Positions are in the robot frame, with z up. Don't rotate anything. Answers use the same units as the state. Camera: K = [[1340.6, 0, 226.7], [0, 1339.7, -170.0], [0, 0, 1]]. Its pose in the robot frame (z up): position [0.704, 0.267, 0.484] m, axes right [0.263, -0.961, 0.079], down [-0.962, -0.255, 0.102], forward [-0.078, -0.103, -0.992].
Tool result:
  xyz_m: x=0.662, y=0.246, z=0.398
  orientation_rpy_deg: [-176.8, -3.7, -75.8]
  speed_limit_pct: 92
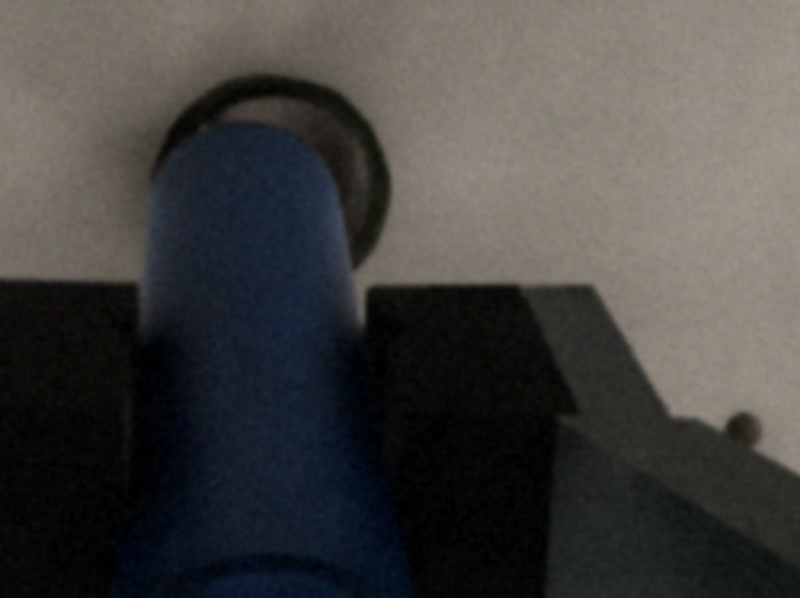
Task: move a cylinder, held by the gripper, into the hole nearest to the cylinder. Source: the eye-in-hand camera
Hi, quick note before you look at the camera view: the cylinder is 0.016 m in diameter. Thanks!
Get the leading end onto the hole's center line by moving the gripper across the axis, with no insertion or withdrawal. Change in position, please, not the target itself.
x=-0.001, y=-0.004, z=0.000

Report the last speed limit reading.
92%
